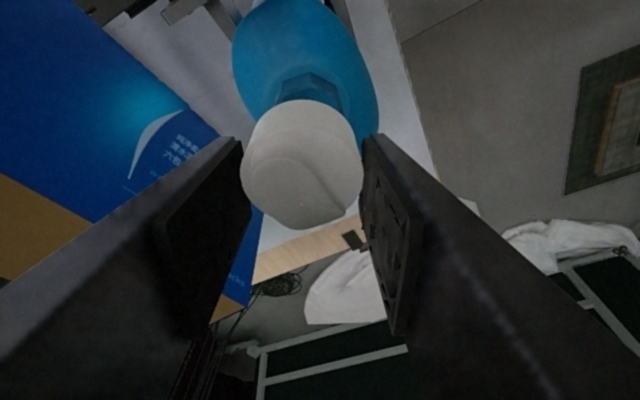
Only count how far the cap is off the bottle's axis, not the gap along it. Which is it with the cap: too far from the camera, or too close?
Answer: Too far from the camera, 2 mm.

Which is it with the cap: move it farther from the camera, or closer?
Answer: Move it closer to the camera, 2 mm.

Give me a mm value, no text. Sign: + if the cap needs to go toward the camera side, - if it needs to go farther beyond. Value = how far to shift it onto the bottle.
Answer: 2

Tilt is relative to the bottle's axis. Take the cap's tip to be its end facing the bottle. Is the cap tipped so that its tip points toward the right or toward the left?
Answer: Its tip points toward the right.

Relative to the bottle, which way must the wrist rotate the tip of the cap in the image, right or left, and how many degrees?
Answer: Left, 2 degrees

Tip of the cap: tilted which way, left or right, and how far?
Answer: 2° to the right

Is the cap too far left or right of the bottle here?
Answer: left

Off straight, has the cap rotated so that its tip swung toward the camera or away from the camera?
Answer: Toward the camera

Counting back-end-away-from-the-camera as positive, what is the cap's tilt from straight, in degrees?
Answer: 2 degrees

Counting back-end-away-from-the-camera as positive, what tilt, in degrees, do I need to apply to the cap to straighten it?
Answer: -2 degrees
